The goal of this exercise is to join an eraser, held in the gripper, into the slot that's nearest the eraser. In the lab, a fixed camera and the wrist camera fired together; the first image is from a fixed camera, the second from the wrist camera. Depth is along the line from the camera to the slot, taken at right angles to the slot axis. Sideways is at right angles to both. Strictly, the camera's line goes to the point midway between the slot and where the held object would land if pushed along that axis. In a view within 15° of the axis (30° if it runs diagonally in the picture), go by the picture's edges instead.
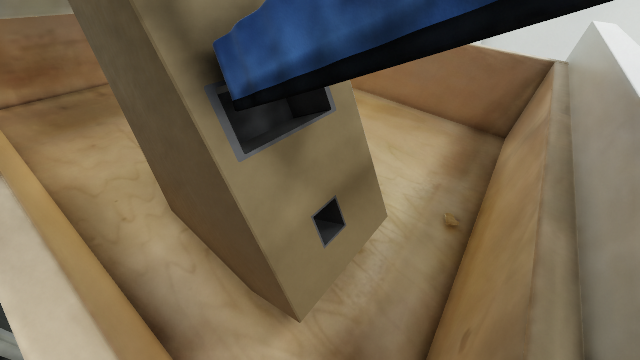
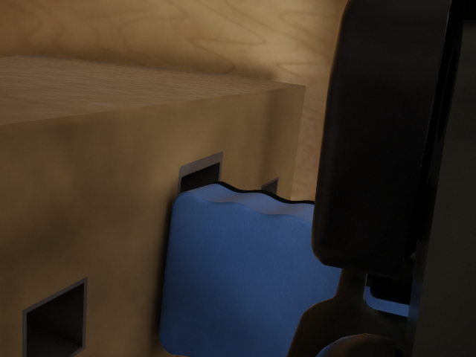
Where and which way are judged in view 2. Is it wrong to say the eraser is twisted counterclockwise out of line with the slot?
Yes
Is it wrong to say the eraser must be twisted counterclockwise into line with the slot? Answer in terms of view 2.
No
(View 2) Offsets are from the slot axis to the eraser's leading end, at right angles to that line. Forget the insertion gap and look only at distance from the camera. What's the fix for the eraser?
Move it away from the camera.
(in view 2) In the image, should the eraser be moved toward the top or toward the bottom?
Top
